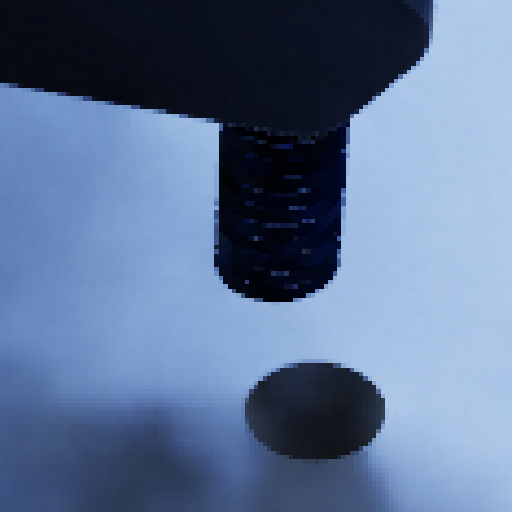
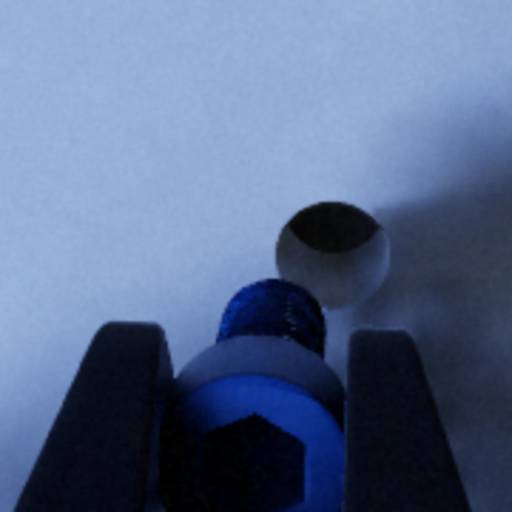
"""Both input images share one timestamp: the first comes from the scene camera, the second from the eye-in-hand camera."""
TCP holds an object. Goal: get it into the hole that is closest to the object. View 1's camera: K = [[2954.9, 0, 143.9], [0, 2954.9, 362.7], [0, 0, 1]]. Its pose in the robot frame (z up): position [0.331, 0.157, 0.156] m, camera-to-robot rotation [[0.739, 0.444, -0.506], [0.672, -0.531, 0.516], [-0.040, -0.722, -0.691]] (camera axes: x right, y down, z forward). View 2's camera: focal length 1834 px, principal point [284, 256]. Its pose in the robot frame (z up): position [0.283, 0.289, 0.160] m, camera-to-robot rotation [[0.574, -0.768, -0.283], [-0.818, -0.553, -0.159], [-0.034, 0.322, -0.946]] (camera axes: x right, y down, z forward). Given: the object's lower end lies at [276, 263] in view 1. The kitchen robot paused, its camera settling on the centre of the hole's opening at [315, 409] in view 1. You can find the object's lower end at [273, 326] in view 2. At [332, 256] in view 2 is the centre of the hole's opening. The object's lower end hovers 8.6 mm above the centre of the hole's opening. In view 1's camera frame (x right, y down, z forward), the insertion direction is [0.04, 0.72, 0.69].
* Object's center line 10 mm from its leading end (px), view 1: [283, 143]
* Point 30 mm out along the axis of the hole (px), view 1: [315, 43]
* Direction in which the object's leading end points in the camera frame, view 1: [-0.01, 0.72, 0.69]
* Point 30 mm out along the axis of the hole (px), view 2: [328, 404]
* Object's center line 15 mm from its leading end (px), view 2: [262, 395]
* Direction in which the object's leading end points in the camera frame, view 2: [0.04, -0.28, 0.96]
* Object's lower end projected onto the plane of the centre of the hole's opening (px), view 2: [277, 288]
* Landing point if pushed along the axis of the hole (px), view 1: [278, 360]
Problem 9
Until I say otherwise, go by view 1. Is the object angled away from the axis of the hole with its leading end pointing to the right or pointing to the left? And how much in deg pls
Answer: Left, 3°
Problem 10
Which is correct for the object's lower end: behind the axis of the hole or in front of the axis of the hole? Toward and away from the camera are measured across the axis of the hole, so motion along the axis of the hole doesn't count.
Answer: Behind
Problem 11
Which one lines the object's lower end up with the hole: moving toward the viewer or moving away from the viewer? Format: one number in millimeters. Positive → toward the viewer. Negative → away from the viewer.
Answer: 4.7
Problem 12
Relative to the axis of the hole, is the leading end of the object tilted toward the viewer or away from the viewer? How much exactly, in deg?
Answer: 0°
